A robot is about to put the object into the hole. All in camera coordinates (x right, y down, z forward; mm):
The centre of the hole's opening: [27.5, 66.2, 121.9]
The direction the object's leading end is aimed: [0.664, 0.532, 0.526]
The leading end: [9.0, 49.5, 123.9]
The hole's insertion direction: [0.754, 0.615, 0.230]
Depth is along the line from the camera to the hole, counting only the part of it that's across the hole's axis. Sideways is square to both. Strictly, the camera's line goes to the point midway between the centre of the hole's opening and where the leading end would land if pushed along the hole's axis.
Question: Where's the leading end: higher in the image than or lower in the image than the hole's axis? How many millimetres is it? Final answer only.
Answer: 3.4 mm higher
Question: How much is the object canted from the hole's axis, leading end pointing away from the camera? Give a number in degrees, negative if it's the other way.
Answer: 18
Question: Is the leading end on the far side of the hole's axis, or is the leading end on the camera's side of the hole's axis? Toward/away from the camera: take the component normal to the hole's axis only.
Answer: far side
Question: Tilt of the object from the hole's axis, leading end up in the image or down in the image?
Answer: up
